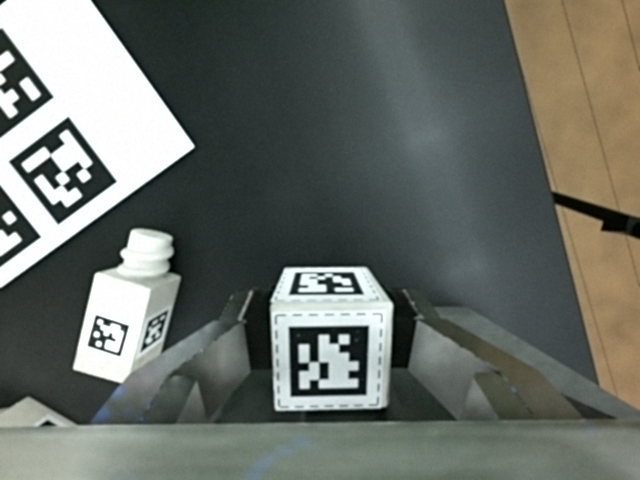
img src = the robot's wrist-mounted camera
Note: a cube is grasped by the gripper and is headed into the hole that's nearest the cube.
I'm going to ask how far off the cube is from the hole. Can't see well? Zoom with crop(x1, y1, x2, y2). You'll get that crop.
crop(170, 160, 490, 480)
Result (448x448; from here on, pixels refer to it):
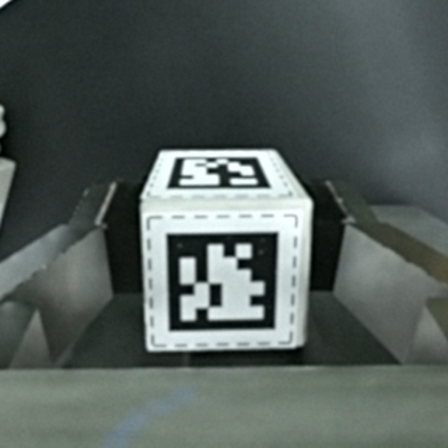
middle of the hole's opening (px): [253, 340]
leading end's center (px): [221, 295]
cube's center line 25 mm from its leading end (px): [221, 191]
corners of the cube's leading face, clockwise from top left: [162, 257], [273, 255], [306, 351], [144, 355]
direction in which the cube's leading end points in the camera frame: [0.00, 0.98, 0.18]
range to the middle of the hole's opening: 9.6 cm
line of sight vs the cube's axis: 52°
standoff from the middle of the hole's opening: 0.011 m
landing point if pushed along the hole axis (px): [221, 340]
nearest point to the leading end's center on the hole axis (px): [253, 295]
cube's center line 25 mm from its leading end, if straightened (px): [220, 187]
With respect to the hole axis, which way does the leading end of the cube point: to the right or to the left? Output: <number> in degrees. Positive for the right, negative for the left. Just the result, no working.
-1
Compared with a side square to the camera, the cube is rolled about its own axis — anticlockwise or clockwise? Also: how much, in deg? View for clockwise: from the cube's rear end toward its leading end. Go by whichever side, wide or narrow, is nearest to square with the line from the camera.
anticlockwise, 3°
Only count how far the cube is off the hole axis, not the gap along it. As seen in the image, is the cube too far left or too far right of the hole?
Too far left
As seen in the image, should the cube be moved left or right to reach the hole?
Right
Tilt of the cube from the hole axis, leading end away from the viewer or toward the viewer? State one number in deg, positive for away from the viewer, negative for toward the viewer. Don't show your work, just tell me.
+5
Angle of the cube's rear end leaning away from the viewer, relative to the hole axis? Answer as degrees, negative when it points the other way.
-5
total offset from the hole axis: 0.007 m
